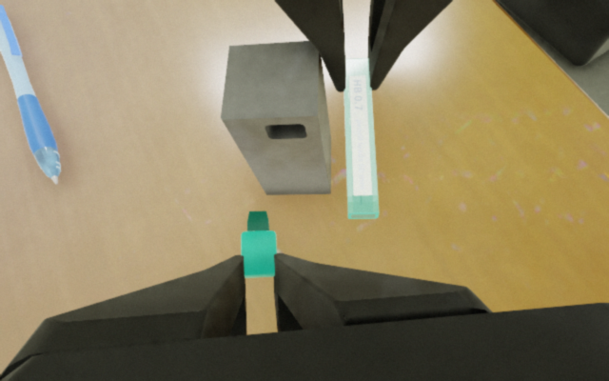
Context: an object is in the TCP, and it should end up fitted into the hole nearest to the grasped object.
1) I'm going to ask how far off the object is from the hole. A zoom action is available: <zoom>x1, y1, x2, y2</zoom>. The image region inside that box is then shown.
<zoom>170, 80, 390, 300</zoom>
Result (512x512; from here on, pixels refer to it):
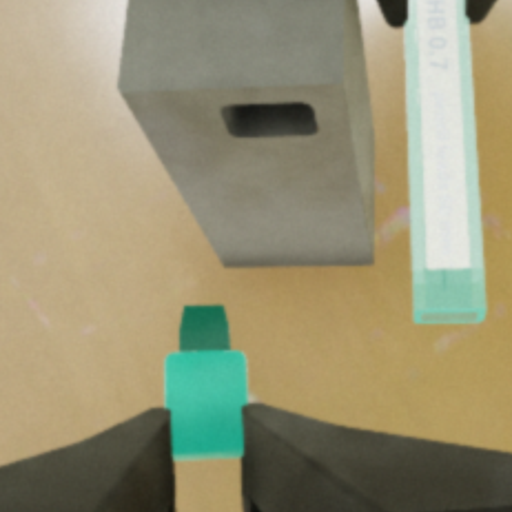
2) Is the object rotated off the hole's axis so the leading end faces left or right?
Left
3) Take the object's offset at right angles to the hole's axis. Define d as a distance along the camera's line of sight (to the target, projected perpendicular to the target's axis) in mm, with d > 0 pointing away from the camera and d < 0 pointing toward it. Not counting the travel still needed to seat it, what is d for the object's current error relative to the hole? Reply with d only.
2.6
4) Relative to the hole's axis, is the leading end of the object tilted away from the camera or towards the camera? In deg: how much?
Away, 1 degree
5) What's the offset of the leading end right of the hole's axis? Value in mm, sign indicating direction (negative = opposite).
-7.3
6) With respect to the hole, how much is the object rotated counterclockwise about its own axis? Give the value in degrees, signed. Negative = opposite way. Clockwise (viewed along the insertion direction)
-13
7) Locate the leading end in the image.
[203, 308]
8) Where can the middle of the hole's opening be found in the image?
[269, 120]
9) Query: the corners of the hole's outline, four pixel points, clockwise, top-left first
[217, 105], [311, 102], [319, 135], [231, 138]
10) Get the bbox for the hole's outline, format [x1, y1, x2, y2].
[217, 102, 319, 138]
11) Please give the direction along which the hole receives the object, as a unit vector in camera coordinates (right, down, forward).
[0.03, -0.93, 0.36]
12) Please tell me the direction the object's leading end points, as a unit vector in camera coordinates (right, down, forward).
[-0.07, -0.93, 0.37]
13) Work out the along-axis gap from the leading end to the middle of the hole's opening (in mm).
27.3 mm
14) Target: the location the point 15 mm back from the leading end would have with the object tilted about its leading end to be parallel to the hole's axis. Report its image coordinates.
[195, 421]
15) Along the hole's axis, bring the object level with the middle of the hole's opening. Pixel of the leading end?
[217, 125]
